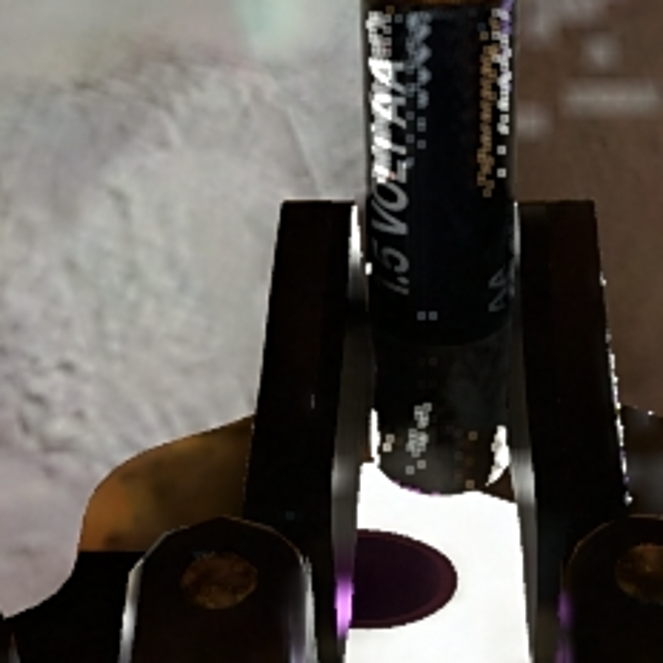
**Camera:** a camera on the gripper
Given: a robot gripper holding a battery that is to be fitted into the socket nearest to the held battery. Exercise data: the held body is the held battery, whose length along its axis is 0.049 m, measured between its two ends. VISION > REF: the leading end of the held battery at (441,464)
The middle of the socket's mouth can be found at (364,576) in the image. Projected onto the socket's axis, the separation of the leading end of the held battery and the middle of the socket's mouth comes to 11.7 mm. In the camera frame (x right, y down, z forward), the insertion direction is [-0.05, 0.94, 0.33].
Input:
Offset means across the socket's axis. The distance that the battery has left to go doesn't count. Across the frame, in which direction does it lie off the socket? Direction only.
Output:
right
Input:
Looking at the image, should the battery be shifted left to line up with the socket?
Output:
Yes
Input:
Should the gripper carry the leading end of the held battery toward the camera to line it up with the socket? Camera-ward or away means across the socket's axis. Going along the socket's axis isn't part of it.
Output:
yes
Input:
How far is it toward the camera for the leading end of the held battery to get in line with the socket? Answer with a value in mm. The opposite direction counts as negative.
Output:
+2
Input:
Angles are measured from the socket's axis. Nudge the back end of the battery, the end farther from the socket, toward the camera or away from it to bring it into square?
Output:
Away from it
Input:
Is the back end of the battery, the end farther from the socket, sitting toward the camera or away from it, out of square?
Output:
Toward the camera
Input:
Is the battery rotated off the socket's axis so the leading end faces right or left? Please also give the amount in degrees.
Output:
right, 1.3°
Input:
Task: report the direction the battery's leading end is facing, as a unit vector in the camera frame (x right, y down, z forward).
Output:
[-0.02, 0.87, 0.50]
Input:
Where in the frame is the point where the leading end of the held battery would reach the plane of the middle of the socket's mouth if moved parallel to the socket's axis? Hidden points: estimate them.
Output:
(434,571)
